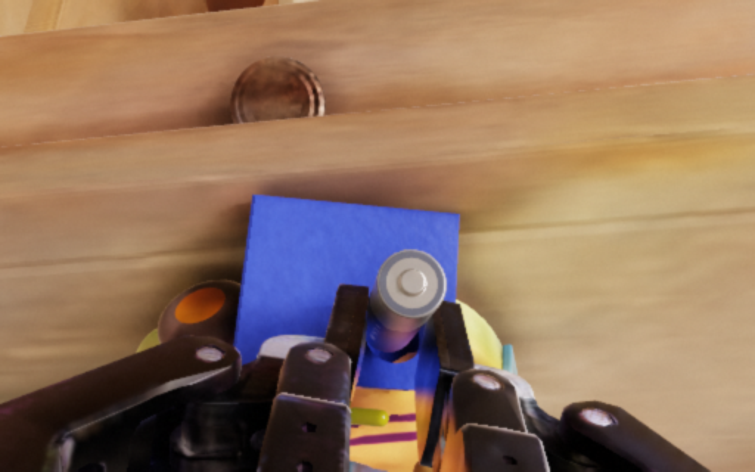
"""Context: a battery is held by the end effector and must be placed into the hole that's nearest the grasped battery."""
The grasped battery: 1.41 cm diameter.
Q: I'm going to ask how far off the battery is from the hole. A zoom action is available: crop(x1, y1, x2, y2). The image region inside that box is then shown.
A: crop(320, 270, 470, 420)
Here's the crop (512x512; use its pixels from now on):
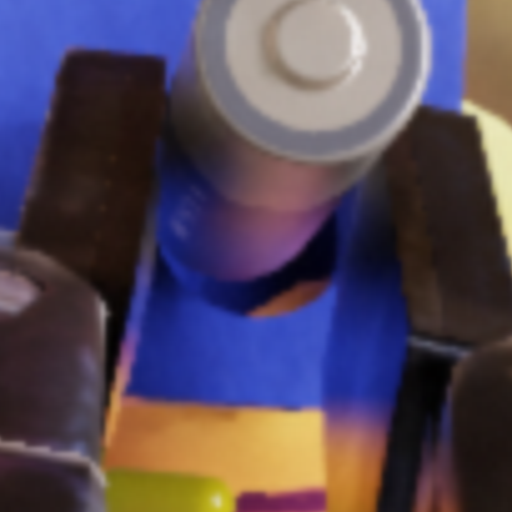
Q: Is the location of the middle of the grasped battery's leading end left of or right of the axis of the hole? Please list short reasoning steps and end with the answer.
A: Leading end at (230, 189), hole at (257, 212)
Gap along the axis ≈ 1.4 mm
Pushed straight in, it lands at (228, 192)
Its miss has a component of 28.8 px left
Scale that way ≈ 12.92 px/mm
Offset = 28.8 / 12.92 = 2.2 mm
Answer: left
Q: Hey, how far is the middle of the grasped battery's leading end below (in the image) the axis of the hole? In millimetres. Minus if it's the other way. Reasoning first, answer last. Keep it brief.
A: Leading end at (230, 189), hole at (257, 212)
Gap along the axis ≈ 1.4 mm
Pushed straight in, it lands at (228, 192)
Its miss has a component of 19.8 px up in the image
Scale that way ≈ 12.91 px/mm
Offset = 19.8 / 12.91 = 1.5 mm
Answer: -1.5
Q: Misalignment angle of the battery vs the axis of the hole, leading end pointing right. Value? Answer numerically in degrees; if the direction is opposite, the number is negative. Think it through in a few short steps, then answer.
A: Leading end at (230, 189)
50 mm back along its center line: (314, 41)
If it were straight, that would be at (311, 47)
The difference has a component of 3.2 px right
At about 17.13 px/mm, that's 3.2 / 17.13 = 0.2 mm
Its tail end leans asin(0.2 / 50) = 0° that way
Answer: 0
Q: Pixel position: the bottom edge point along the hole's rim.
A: (258, 317)
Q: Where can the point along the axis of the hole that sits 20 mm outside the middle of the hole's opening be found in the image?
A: (287, 167)
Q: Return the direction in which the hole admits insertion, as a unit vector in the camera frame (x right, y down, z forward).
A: [-0.08, 0.28, 0.96]
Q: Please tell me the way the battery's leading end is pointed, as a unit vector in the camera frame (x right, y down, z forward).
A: [-0.08, 0.29, 0.95]
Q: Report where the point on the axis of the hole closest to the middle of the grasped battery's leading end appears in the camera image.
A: (259, 209)
